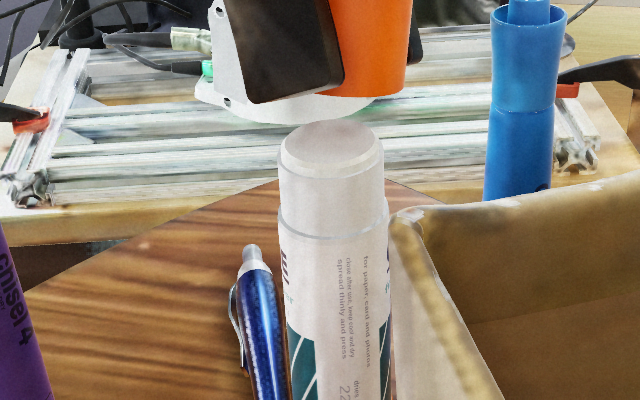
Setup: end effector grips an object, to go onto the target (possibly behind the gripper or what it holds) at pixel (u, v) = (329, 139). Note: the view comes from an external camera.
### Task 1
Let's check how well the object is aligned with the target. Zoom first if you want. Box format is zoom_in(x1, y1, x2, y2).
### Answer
zoom_in(220, 0, 460, 240)
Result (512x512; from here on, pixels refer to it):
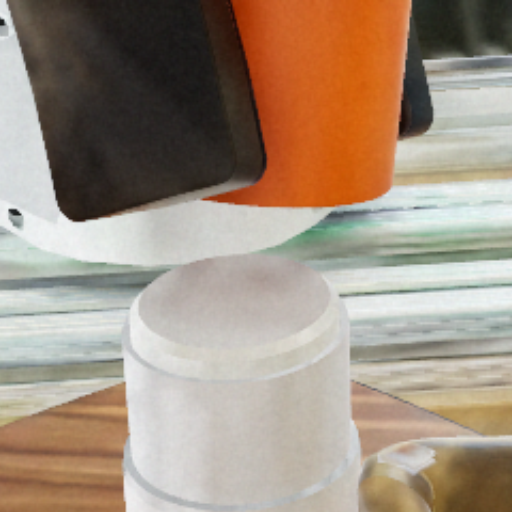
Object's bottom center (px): (261, 178)
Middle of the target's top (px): (233, 297)
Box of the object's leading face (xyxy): [131, 151, 392, 208]
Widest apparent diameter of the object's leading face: 261 px
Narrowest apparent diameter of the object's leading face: 55 px
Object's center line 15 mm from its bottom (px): (272, 34)
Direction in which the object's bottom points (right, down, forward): [-0.06, 0.94, 0.33]
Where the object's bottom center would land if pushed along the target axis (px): (267, 285)
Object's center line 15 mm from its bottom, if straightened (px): (255, 43)
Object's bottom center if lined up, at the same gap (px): (227, 190)
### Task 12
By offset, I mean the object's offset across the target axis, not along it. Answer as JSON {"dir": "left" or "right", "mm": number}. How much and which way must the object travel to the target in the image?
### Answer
{"dir": "left", "mm": 3.6}
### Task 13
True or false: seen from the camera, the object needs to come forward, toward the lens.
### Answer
True
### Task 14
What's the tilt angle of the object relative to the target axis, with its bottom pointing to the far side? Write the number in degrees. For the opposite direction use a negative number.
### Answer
-13
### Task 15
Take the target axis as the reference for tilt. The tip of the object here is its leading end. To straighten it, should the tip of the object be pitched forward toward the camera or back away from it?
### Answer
The tip should be pitched back away from the camera.
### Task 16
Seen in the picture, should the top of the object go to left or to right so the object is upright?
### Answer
left
